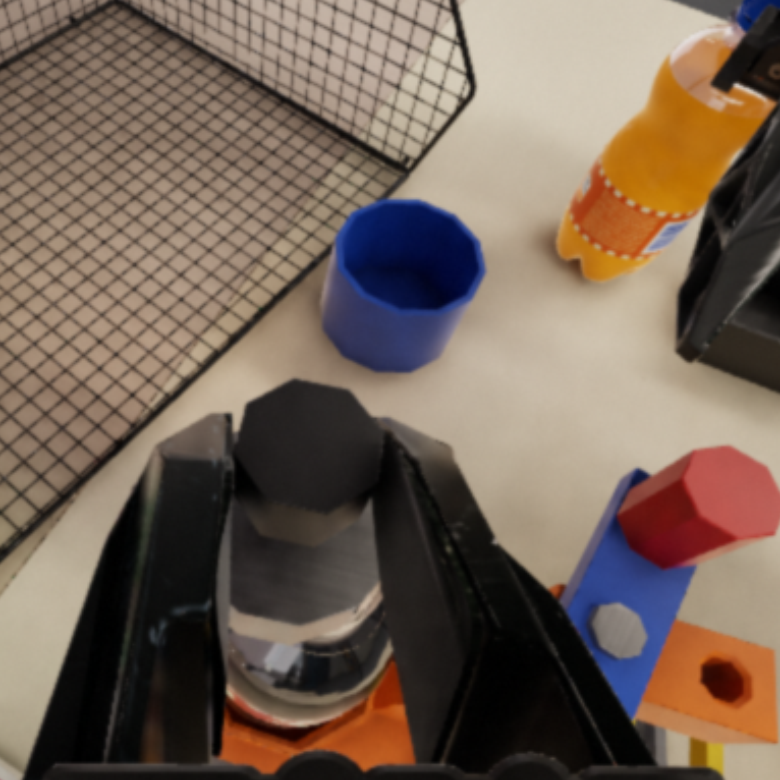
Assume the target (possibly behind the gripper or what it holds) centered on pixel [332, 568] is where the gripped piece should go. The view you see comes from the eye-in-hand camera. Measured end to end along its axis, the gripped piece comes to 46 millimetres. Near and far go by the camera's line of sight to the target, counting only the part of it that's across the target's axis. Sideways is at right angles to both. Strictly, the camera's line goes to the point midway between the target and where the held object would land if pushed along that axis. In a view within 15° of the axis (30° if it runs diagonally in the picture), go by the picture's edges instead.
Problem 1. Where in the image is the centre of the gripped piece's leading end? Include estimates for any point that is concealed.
(282, 546)
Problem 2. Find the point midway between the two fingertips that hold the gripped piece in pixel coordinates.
(298, 430)
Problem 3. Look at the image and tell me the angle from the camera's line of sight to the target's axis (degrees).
17°
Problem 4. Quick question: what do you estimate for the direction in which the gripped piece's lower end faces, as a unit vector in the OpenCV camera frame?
[-0.05, 0.44, 0.89]
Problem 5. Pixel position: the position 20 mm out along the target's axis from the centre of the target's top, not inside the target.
(349, 541)
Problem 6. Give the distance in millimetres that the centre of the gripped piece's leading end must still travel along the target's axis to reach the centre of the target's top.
11.6 mm
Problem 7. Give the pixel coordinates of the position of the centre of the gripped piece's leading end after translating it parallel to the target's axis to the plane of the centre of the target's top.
(278, 561)
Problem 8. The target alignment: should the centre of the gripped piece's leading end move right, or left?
right
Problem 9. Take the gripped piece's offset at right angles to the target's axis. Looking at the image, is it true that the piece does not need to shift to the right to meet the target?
No
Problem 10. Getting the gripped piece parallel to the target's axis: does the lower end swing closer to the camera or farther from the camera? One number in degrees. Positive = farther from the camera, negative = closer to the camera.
1
